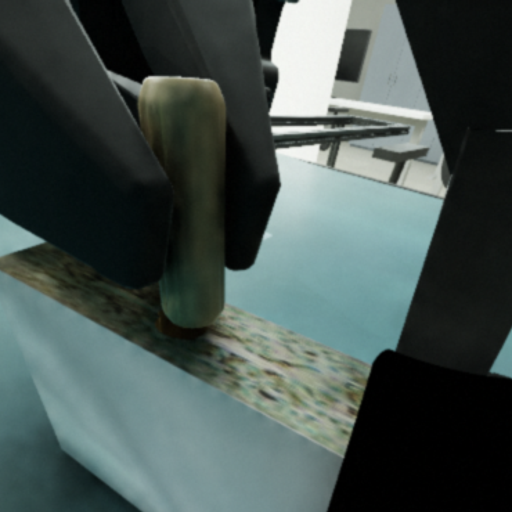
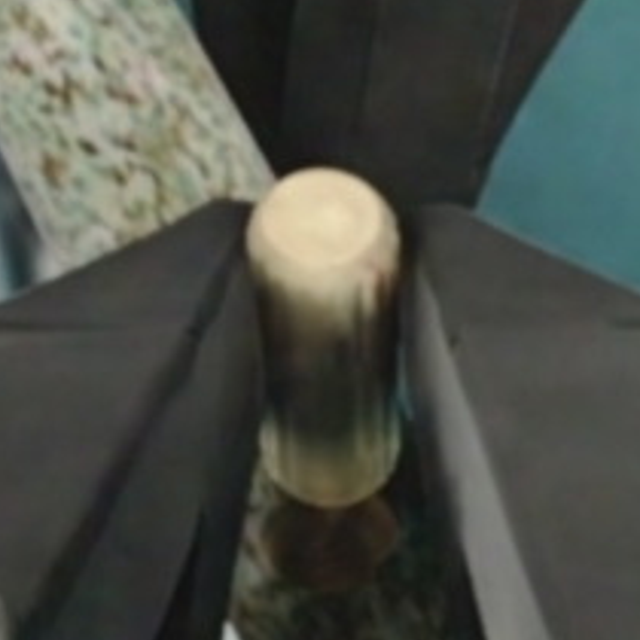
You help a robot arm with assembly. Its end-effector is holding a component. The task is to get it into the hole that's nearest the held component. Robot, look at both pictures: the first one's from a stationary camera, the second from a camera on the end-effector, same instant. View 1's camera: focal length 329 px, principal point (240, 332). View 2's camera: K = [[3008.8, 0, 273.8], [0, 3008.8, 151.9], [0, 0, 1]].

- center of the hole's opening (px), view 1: (183, 320)
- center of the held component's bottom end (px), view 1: (194, 316)
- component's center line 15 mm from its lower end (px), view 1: (187, 194)
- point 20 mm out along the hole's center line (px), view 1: (182, 166)
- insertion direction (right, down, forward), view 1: [-0.10, 0.78, 0.62]
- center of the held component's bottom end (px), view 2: (330, 463)
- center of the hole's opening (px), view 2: (331, 534)
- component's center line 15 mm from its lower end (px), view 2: (325, 318)
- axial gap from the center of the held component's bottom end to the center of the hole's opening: 3 mm
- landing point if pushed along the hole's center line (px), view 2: (331, 491)
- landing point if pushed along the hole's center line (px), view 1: (194, 333)
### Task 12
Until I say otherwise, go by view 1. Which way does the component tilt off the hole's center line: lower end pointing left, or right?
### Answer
right
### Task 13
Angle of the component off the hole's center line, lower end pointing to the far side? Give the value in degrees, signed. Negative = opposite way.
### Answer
-5
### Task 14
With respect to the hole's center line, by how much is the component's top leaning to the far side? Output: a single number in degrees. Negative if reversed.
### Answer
5
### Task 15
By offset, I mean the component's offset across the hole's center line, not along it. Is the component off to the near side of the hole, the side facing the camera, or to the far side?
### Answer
near
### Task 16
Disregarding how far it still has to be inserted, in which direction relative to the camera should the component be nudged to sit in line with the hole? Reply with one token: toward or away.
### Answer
away
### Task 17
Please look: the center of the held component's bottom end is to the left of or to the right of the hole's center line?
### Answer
right
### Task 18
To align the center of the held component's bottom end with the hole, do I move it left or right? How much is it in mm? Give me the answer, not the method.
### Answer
2 mm left
